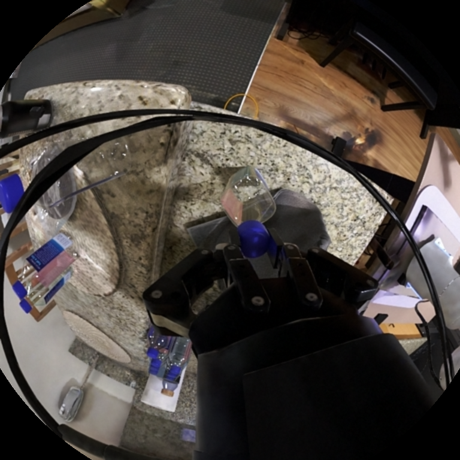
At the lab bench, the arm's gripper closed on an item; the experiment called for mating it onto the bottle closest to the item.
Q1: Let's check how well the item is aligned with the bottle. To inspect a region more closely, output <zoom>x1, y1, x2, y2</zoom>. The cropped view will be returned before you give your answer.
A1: <zoom>190, 180, 290, 280</zoom>
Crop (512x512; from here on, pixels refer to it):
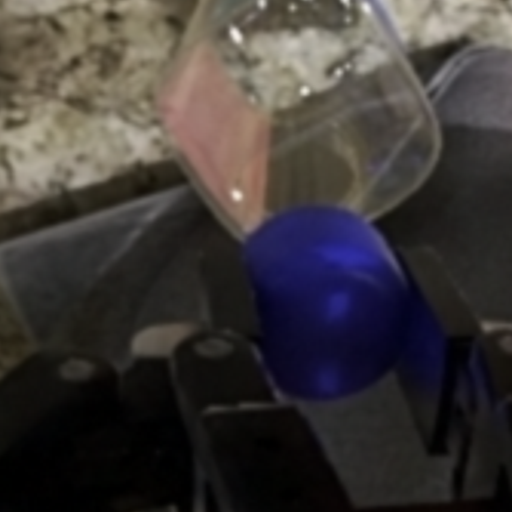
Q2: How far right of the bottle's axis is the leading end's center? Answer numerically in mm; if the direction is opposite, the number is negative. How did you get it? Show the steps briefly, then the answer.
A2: Leading end at [311, 283], bottle at [298, 201]
Gap along the axis ≈ 18.9 mm
Pushed straight on, it lands at [311, 239]
Its miss has a component of 12.9 px right
Scale that way ≈ 4.94 px/mm
Offset = 12.9 / 4.94 = 2.6 mm
Answer: 2.6
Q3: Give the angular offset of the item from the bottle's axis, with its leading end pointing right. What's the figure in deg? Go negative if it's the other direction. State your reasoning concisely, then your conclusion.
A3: Leading end at [311, 283]
20 mm back along its center line: [331, 336]
If it were straight, that would be at [311, 340]
The difference has a component of 19.4 px right
At about 5.95 px/mm, that's 19.4 / 5.95 = 3.3 mm
Its rear end leans asin(3.3 / 20) = 9° that way, so its leading end points left
Answer: -9
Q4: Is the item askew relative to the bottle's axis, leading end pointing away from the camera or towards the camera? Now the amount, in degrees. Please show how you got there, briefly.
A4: Leading end at [311, 283]
20 mm back along its center line: [331, 336]
If it were straight, that would be at [311, 340]
The difference has a component of 3.3 px towards the camera
At about 5.11 px/mm, that's 3.3 / 5.11 = 0.6 mm
Its rear end leans asin(0.6 / 20) = 2° that way, so its leading end points away from the camera
Answer: Away, 2 deg
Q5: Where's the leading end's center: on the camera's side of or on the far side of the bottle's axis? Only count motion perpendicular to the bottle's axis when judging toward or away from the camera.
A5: Far side
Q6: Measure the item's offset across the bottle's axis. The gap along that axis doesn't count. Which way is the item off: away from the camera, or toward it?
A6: away
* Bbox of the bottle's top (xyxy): [234, 141, 362, 258]
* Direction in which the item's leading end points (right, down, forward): [-0.07, -0.42, 0.91]
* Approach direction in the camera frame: [0.10, -0.45, 0.89]
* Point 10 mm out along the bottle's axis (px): [298, 222]
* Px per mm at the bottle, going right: 5.0
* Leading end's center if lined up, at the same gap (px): [297, 242]
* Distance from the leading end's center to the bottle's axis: 8.7 mm
